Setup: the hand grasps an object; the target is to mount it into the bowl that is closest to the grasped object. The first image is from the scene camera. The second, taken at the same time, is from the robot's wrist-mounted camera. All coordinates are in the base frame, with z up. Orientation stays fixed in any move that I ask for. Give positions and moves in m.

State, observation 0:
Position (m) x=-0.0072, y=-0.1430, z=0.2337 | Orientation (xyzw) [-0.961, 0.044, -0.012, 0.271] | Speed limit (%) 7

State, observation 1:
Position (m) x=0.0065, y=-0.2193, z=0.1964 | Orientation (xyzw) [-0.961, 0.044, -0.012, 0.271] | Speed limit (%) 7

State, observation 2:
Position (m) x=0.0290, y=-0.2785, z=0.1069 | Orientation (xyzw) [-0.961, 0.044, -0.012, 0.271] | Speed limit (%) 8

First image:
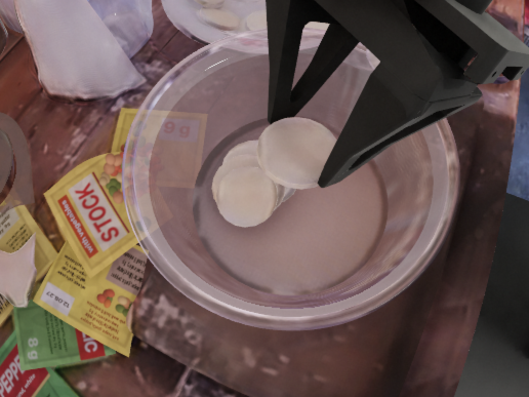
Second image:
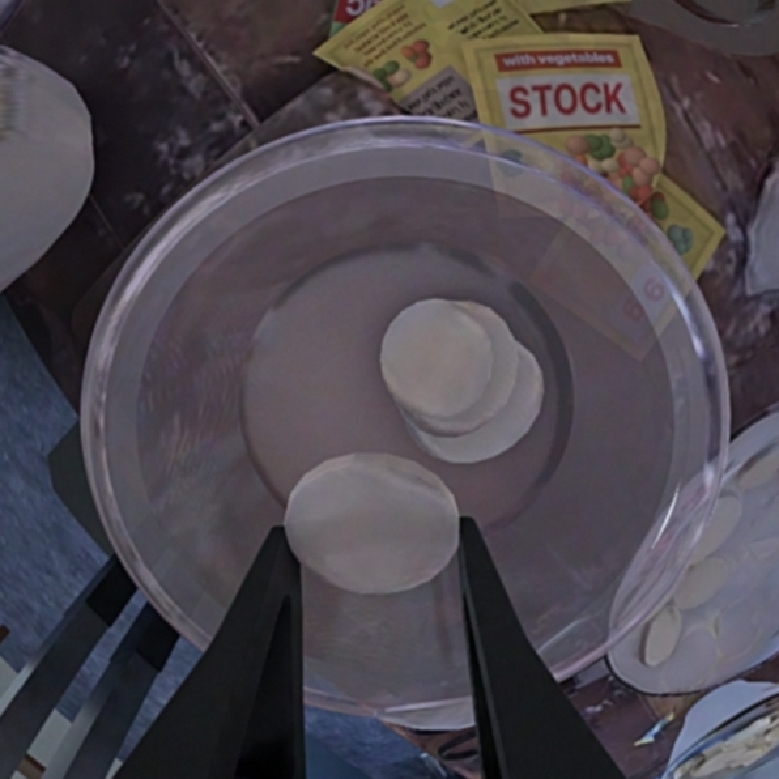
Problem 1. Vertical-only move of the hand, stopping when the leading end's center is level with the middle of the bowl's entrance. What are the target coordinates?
x=0.0290, y=-0.2785, z=0.1015
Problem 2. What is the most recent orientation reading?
[-0.961, 0.044, -0.012, 0.271]
